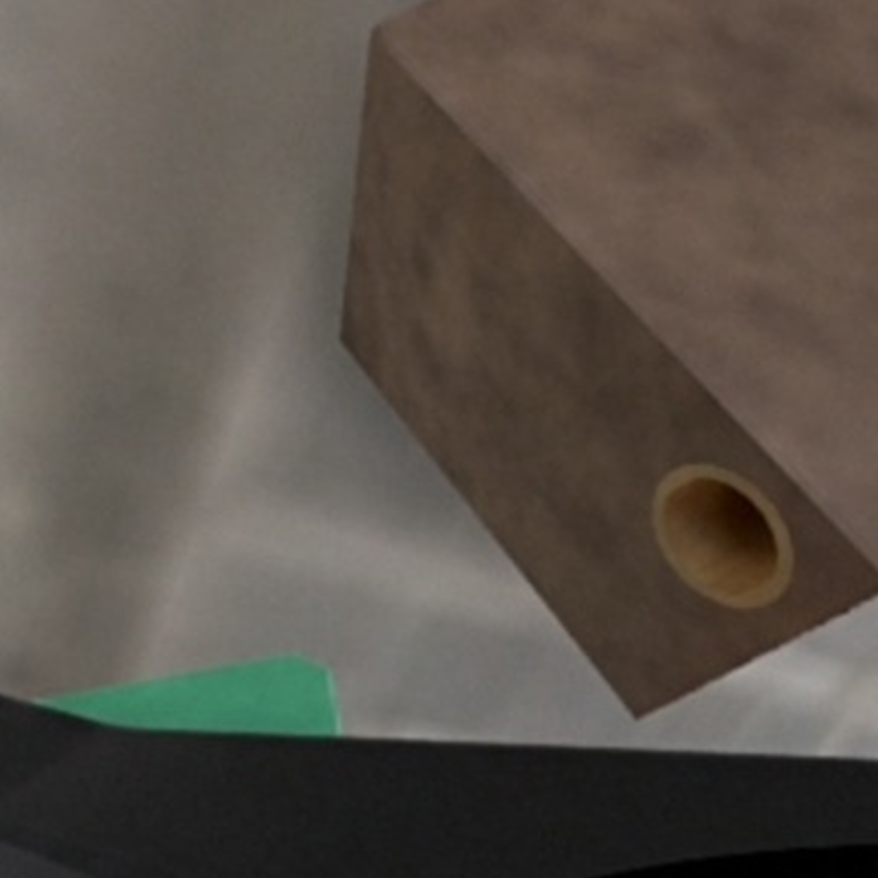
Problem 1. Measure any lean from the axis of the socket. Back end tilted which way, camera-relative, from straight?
Away from the camera.

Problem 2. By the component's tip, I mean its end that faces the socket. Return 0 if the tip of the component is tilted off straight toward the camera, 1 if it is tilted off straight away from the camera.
0

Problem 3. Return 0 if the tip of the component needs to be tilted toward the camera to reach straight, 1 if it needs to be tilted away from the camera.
1

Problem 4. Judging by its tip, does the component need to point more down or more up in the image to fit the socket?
up

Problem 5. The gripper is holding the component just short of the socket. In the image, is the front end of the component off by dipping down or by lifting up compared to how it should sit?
down

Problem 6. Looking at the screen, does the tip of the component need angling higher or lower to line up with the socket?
Higher

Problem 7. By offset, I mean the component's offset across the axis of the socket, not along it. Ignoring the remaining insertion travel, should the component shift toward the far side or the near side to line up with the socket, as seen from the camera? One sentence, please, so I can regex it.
It should shift toward the near side.

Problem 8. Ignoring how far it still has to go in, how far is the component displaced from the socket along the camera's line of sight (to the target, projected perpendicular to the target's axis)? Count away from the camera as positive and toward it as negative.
+4.0 mm

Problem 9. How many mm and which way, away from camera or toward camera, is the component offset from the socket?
4.0 mm away from the camera.

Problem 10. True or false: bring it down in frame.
True

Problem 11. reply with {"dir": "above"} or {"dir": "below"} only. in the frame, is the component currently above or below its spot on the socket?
{"dir": "above"}

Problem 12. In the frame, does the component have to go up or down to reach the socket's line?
It has to go down in the frame.
